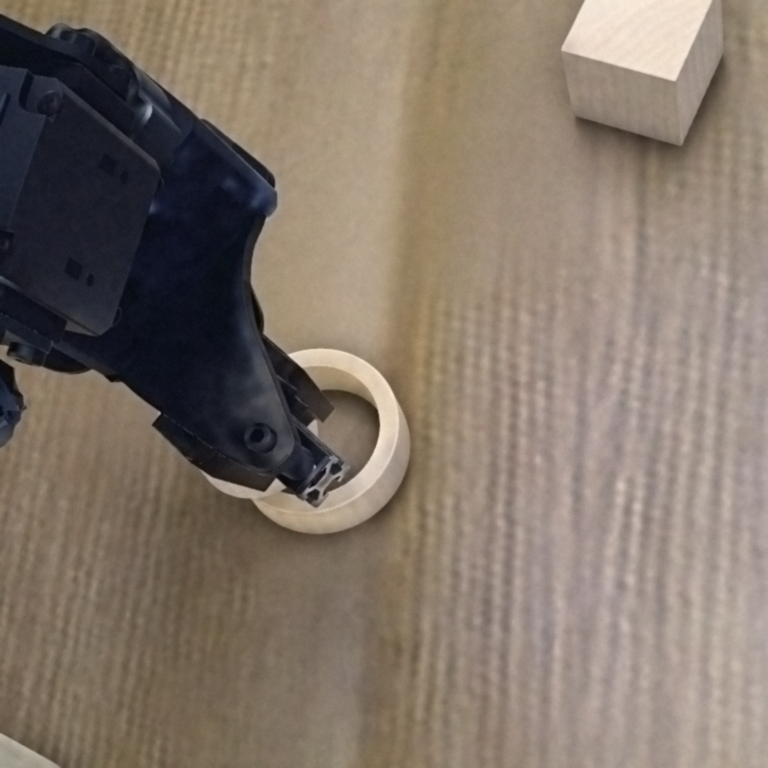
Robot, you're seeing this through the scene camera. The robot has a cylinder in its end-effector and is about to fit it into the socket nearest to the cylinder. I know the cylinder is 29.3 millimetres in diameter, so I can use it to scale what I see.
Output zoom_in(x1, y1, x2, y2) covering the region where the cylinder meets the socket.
zoom_in(100, 210, 530, 640)
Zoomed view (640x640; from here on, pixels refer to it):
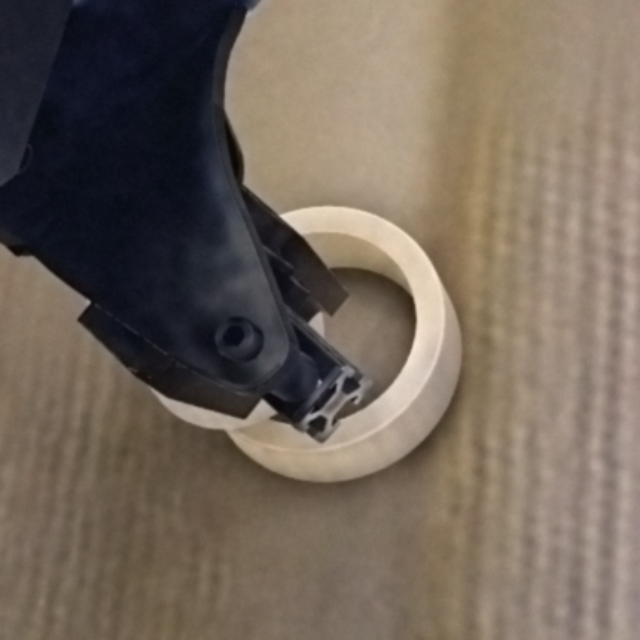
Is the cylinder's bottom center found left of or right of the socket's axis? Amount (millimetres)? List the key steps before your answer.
Bottom at [234, 342], socket at [313, 325]
Gap along the axis ≈ 1.3 mm
Pushed straight in, it lands at [236, 345]
Its miss has a component of 77.4 px left
Scale that way ≈ 6.2 px/mm
Offset = 77.4 / 6.2 = 12.5 mm
Final answer: 12.5 mm left
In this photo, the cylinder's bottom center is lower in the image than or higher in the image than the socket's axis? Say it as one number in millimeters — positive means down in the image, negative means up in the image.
2.3
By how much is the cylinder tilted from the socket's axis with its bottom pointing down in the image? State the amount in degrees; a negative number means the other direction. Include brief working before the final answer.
Bottom at [234, 342]
10 mm back along its center line: [216, 317]
If it were straight, that would be at [216, 318]
The difference has a component of 1.2 px up in the image
At about 6.03 px/mm, that's 1.2 / 6.03 = 0.2 mm
Its rear end leans asin(0.2 / 10) = 1° that way, so its bottom points down in the image
Final answer: 1
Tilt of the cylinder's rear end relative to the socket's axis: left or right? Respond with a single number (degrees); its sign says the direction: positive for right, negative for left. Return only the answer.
-1
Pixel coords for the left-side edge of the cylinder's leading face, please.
[144, 350]
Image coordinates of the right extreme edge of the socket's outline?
[416, 317]
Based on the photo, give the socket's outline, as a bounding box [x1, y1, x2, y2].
[212, 230, 416, 424]
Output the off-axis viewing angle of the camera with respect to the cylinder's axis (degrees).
28
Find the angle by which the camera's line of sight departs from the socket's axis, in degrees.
26
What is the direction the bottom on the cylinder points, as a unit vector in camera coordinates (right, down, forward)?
[0.21, 0.42, 0.88]
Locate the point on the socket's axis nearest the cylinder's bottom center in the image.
[311, 322]
